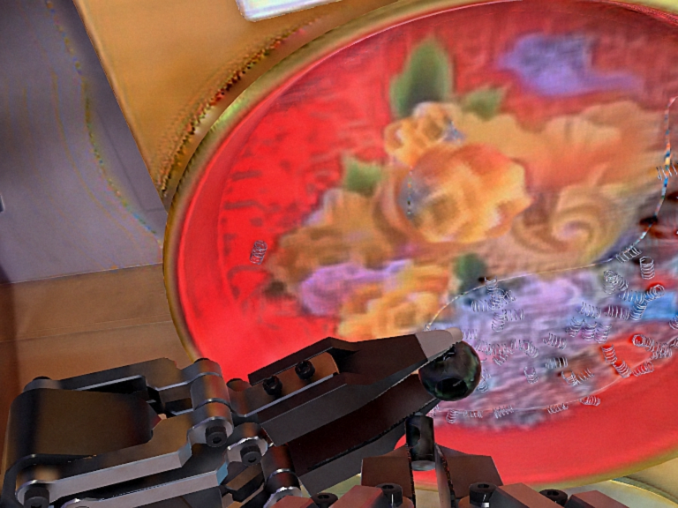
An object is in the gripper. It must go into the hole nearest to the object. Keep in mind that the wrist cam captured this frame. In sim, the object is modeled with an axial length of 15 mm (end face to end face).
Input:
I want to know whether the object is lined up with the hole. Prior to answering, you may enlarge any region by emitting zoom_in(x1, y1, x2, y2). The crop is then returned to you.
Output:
zoom_in(320, 320, 470, 470)
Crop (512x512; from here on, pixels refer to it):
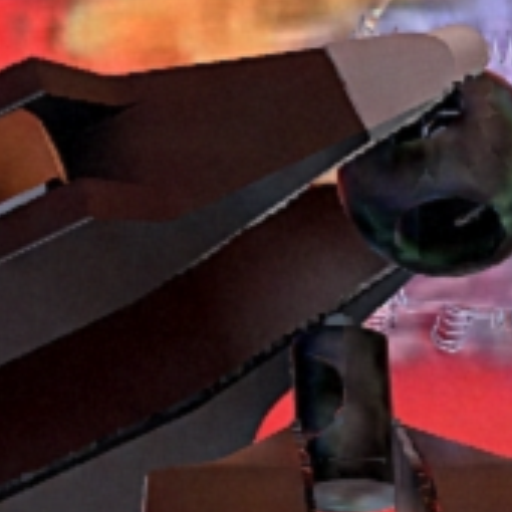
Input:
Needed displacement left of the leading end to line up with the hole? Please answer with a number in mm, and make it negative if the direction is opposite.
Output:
-9.8
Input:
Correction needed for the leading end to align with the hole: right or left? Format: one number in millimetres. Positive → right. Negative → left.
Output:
9.8
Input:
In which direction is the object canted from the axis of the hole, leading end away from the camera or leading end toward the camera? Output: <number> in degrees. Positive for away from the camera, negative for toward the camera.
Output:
-15
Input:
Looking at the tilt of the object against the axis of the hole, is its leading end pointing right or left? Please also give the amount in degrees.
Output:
0°
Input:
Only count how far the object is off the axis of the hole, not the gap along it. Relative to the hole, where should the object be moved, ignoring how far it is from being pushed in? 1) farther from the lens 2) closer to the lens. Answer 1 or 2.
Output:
2
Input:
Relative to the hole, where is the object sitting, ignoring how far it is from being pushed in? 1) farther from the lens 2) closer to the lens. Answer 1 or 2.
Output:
1
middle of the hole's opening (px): (450, 232)
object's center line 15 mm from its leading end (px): (348, 494)
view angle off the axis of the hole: 52°
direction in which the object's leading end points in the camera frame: [0.00, -0.84, 0.55]
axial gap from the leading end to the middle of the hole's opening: 2.0 mm
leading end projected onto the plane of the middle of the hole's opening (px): (337, 300)
